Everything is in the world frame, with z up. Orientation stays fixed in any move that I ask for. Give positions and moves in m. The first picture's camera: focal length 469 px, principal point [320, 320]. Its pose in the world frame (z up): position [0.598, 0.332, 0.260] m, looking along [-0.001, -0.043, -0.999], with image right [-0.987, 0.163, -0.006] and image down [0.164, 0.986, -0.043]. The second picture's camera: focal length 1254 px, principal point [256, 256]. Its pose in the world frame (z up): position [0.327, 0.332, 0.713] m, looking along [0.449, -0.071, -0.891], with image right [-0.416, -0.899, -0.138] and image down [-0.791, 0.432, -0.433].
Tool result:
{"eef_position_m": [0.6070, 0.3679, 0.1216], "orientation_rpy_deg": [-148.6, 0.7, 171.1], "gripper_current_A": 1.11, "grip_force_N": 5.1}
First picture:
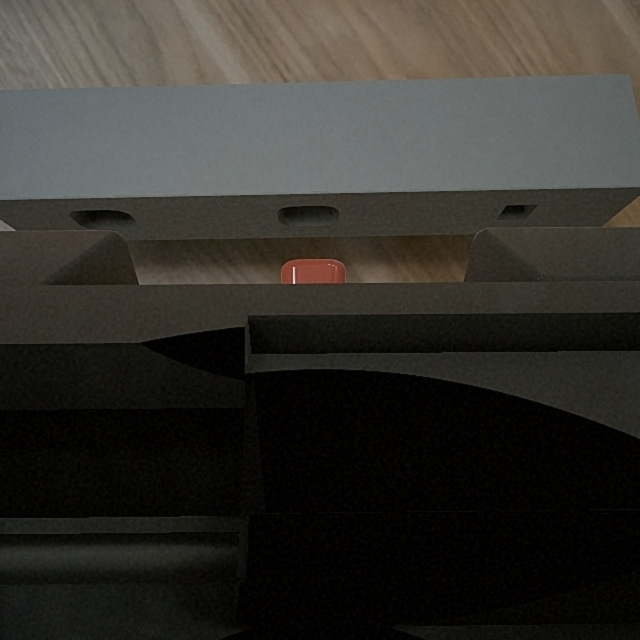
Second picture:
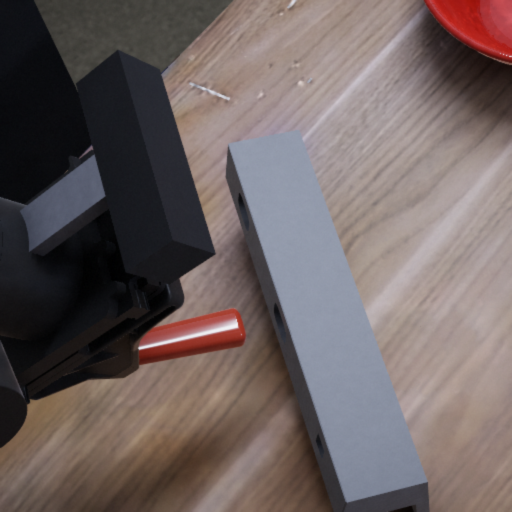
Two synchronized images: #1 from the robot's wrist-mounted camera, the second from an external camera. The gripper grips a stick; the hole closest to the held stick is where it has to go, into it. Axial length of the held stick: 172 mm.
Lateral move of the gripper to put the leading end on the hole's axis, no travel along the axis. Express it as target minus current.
[0.0023, 0.0021, -0.0109]
